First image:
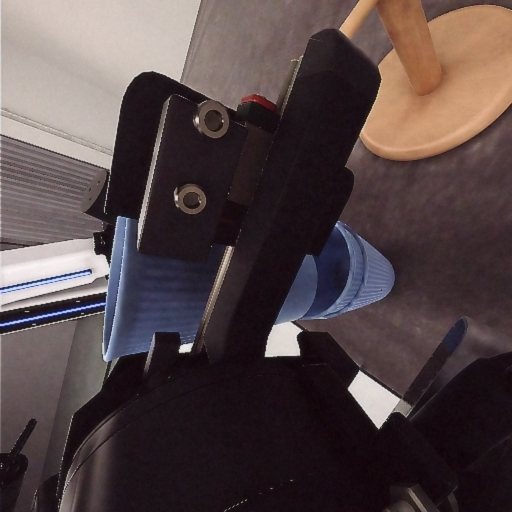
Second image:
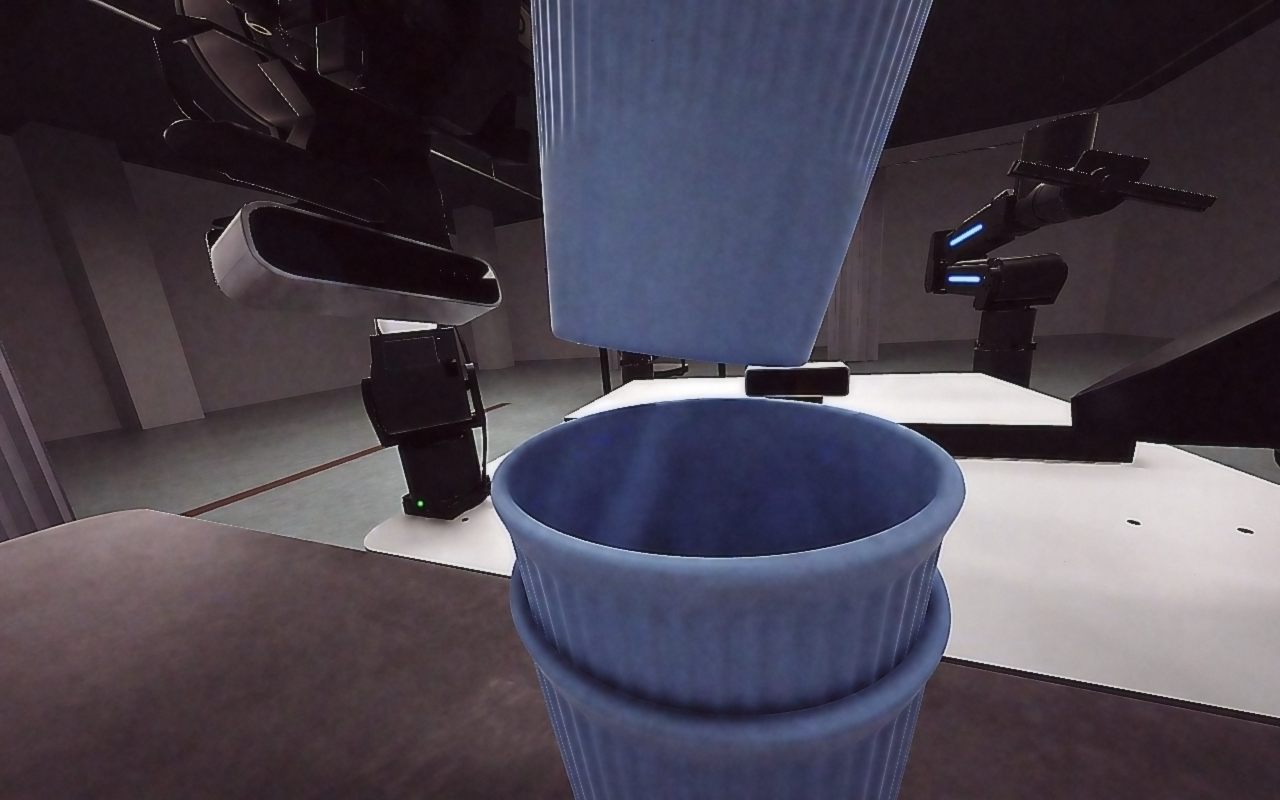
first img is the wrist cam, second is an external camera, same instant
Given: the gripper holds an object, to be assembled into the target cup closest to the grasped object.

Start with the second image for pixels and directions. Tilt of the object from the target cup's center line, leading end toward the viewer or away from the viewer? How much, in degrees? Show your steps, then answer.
If it were straight, the object would be seen about 85° from end-on
It's seen about 87° from end-on
Its rear end leans 87 - 85 = 2° away from the viewer, so its leading end points toward the viewer
Final answer: 2 degrees toward
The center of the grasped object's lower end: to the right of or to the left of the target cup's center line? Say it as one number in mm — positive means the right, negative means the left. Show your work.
Leading end at [676, 349], target cup at [703, 440]
Gap along the axis ≈ 18.0 mm
Pushed straight in, it lands at [680, 425]
Its miss has a component of 21.3 px to the left
Scale that way ≈ 4.55 px/mm
Offset = 21.3 / 4.55 = 4.7 mm
Final answer: -4.7
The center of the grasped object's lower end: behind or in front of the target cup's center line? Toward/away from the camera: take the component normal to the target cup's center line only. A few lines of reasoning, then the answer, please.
The second image: leading end at [676, 349], target cup at [703, 440]
The first image: leading end at [288, 280], target cup at [301, 264]
Let g be the gap along the axis, d the offset away from the second image's camera, and s the offset to the right in the second image
s ≈ -4.7 mm
In the second image it looks 21.0 mm out along the axis: 0.95 g + 0.32 d + 0.01 s = 21.0
In the first image it looks 12.4 mm across the axis (down is positive): 1.0 d + 0.01 s = 12.4
Solving: g = 18.0 mm, d = 12.4 mm
Final answer: Behind
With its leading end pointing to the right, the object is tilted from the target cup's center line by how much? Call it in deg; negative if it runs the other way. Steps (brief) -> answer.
Leading end at [676, 349]
50 mm back along its center line: [708, 103]
If it were straight, that would be at [660, 101]
The difference has a component of 47.7 px to the right
At about 5.02 px/mm, that's 47.7 / 5.02 = 9.5 mm
Its rear end leans asin(9.5 / 50) = 11° that way, so its leading end points to the left
Final answer: -11
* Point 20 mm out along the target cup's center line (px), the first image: [284, 261]
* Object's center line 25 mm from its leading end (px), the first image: [259, 277]
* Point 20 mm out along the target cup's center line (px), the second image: [698, 342]
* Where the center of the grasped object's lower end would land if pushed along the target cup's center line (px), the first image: [303, 281]
